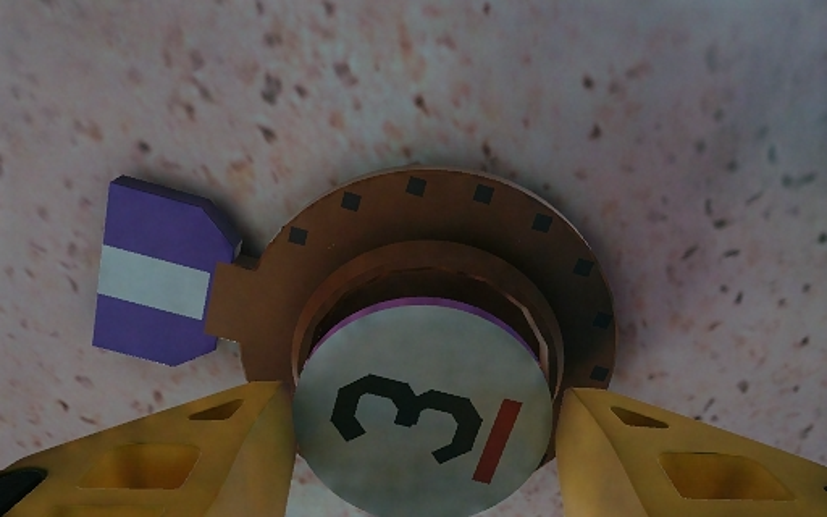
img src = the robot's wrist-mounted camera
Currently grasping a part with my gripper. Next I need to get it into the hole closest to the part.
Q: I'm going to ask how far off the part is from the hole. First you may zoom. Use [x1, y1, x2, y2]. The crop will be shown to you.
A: [190, 17, 690, 517]
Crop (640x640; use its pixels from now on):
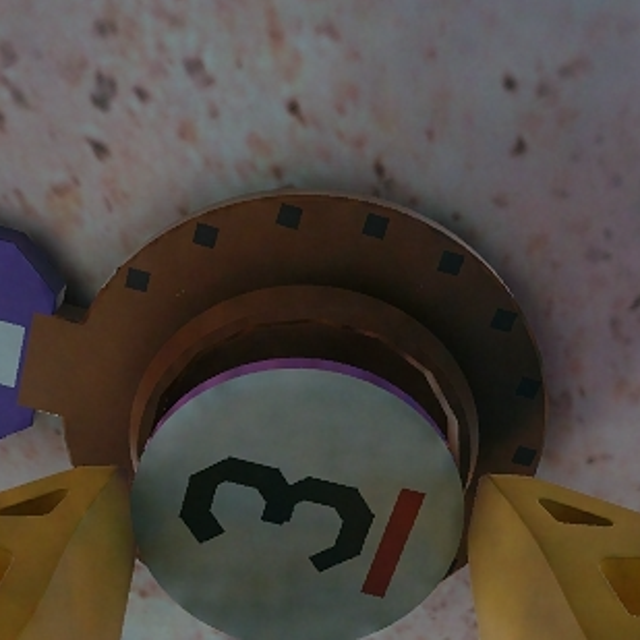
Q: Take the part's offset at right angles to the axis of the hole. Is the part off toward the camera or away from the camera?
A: toward the camera
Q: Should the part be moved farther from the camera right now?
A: Yes
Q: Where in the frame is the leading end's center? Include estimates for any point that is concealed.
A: (297, 503)
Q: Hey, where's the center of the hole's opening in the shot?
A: (303, 461)
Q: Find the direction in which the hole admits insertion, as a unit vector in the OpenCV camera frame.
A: [0.02, -0.38, 0.92]
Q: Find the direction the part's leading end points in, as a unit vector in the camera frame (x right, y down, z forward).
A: [0.02, -0.37, 0.93]
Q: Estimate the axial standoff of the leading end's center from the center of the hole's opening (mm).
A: 13 mm
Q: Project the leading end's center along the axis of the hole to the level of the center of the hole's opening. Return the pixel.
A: (297, 448)
